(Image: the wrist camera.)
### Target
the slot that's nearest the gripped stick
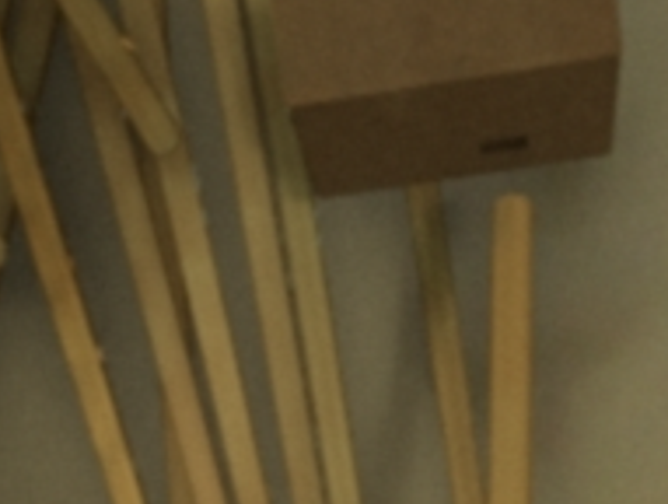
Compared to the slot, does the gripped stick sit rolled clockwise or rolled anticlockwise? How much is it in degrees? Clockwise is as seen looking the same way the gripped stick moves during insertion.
Can't tell exactly from this view: somewhere between 21° clockwise and 13° anticlockwise. I'd look again from closer, or from another side.
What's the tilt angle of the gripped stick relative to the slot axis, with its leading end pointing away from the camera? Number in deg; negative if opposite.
16
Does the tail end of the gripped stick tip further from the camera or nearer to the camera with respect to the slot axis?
Nearer
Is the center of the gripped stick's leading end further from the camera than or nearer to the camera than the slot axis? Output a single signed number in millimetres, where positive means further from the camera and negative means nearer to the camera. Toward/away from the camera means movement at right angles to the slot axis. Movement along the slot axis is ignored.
-1
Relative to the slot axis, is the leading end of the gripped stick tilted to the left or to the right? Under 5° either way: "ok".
Right
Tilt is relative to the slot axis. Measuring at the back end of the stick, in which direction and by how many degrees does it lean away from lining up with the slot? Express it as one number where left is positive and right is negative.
+6°
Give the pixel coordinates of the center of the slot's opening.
[504, 145]
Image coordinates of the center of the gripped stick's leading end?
[512, 199]
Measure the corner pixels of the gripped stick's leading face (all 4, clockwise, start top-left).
[493, 194], [531, 194], [531, 203], [493, 203]
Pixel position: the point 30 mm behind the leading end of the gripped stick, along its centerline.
[510, 416]
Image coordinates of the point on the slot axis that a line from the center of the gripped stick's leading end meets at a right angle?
[511, 204]
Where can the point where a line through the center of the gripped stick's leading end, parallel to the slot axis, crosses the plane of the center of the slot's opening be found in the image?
[505, 139]
